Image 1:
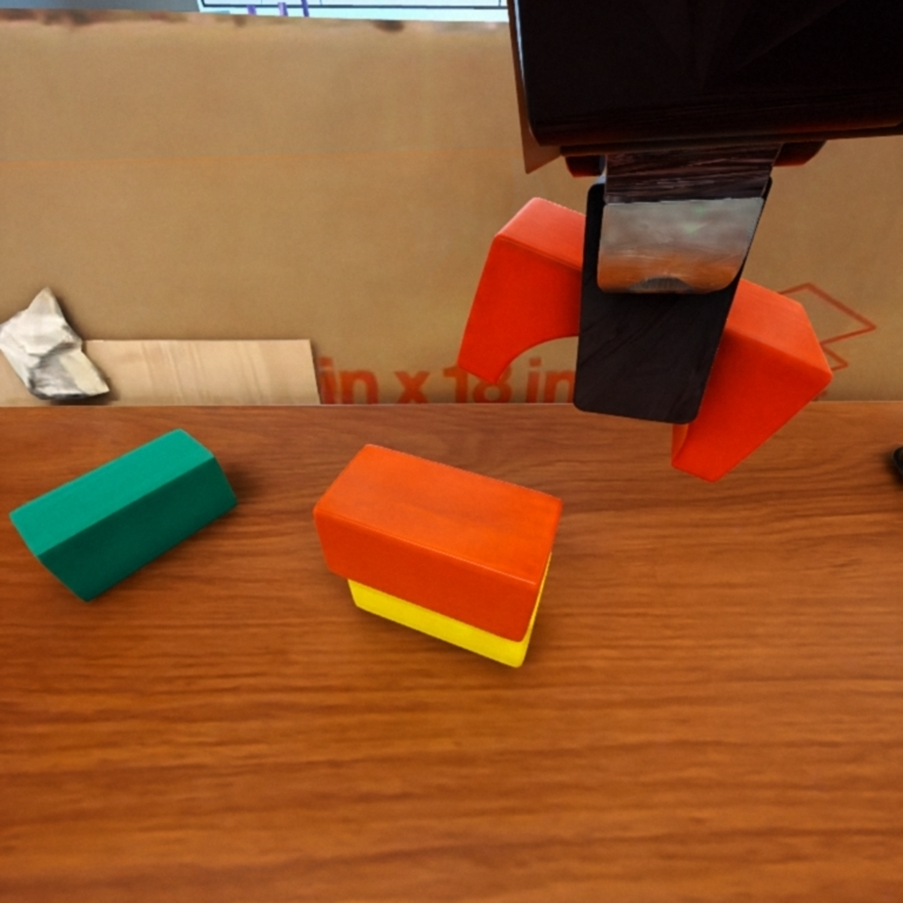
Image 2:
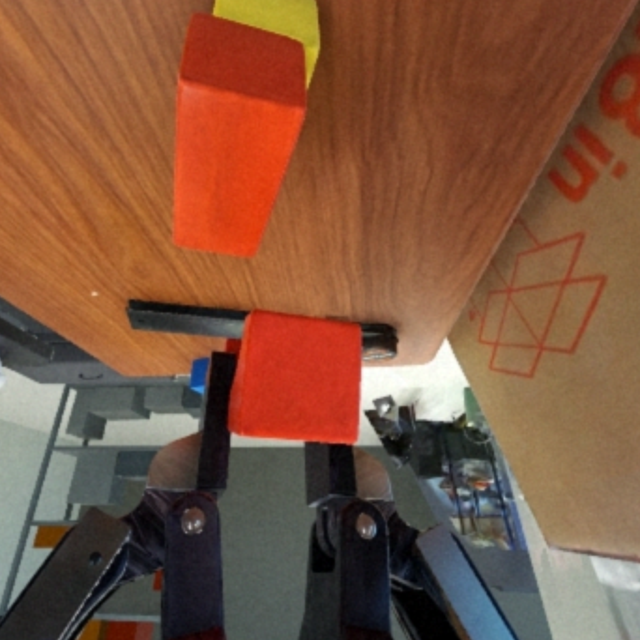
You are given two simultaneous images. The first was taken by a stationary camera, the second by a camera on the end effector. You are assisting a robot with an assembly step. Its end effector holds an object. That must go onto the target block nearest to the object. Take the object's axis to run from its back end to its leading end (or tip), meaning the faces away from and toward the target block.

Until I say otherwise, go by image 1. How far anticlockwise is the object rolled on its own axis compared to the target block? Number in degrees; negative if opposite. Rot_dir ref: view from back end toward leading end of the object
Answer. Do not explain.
0

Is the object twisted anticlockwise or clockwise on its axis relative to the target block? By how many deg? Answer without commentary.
0 deg

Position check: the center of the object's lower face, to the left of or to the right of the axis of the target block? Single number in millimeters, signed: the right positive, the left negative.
32

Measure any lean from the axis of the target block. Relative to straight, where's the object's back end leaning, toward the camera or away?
It's leaning toward the camera.

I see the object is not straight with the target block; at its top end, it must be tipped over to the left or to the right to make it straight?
It must be tipped to the left.

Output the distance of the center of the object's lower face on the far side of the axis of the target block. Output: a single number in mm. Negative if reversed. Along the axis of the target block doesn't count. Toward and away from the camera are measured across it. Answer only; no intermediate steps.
17

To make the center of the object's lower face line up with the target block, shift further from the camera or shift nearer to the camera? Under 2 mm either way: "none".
nearer
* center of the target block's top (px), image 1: (439, 502)
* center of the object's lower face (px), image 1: (589, 389)
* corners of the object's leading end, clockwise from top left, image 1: (493, 313), (708, 407), (713, 488), (452, 369)
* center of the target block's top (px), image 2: (226, 193)
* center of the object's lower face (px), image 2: (280, 333)
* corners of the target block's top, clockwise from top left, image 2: (175, 78), (309, 111), (256, 260), (171, 247)
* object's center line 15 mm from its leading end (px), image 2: (276, 381)
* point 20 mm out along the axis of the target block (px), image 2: (220, 251)
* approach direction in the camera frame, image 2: [0.01, -0.86, 0.51]
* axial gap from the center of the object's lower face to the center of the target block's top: 28 mm
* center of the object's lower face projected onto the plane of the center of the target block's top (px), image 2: (280, 262)
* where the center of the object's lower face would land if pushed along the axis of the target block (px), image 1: (567, 472)
